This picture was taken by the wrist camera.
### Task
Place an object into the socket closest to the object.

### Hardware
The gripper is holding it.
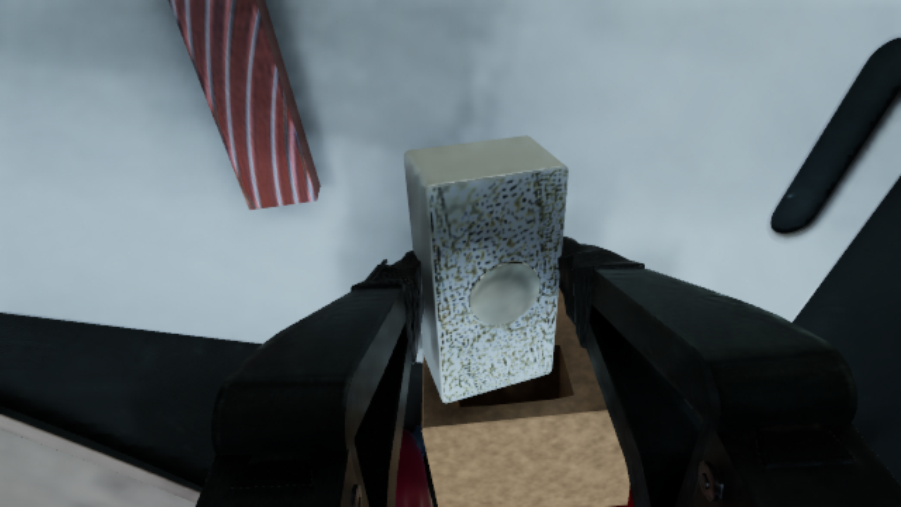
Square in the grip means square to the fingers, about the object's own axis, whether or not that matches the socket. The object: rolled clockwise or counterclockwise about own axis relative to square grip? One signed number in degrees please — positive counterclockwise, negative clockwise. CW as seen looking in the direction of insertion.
+17
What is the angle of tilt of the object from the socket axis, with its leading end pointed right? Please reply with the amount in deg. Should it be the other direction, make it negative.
-4
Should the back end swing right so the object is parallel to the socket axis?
no
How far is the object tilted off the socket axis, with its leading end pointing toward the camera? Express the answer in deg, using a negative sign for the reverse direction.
-1
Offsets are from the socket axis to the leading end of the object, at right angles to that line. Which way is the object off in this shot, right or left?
It's off to the left.
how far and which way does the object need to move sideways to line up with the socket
7 mm right
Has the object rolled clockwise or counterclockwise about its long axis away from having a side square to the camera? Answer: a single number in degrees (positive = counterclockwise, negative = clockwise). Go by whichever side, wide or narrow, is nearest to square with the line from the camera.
+20
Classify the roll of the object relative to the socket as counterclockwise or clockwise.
counterclockwise
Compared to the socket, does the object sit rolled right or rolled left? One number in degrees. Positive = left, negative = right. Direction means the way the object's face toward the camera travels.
-16
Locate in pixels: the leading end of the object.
(486, 364)
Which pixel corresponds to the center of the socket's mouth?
(509, 375)
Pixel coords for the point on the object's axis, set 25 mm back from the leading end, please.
(485, 305)
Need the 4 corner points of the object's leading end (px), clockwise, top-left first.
(423, 356), (523, 329), (552, 373), (442, 405)
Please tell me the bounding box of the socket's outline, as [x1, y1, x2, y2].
[451, 344, 574, 409]
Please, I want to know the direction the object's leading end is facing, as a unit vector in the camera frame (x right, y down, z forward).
[0.05, 0.82, 0.56]
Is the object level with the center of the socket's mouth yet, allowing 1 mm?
no
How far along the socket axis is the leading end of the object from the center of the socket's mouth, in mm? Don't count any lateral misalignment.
5 mm
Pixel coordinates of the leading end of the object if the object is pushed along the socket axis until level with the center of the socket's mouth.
(487, 375)
